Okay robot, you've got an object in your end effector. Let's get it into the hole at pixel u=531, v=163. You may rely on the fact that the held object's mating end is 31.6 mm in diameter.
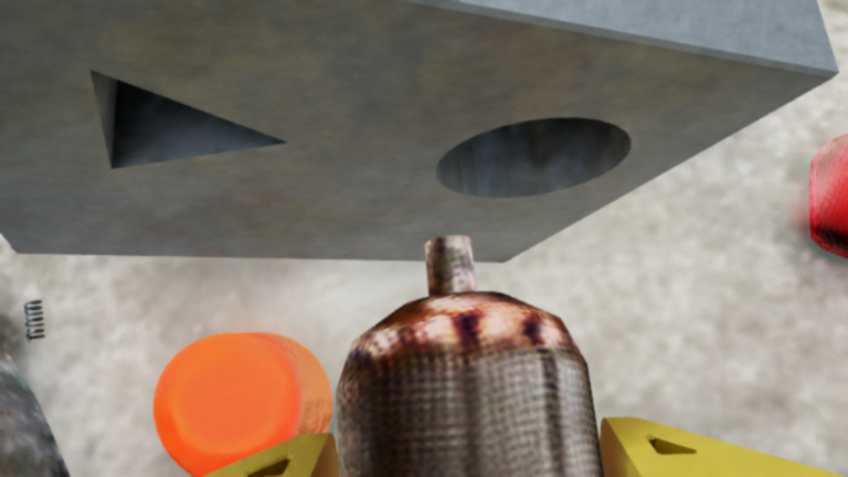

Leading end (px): (447, 241)
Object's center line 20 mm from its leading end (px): (459, 379)
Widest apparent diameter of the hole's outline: 197 px
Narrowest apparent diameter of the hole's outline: 74 px
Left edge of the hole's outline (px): (436, 176)
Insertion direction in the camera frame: [-0.08, -0.95, 0.29]
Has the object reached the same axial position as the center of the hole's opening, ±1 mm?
No
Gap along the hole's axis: 16.8 mm
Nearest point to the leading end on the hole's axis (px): (544, 255)
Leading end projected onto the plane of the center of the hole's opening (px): (437, 138)
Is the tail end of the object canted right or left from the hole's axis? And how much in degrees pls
1° left
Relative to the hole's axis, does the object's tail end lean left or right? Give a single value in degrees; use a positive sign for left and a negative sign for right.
1
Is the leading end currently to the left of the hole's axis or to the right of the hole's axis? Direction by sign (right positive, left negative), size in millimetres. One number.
-14.8
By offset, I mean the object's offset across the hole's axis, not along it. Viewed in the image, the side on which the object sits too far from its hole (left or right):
Left
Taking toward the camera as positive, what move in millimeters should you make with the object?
-15.0 mm
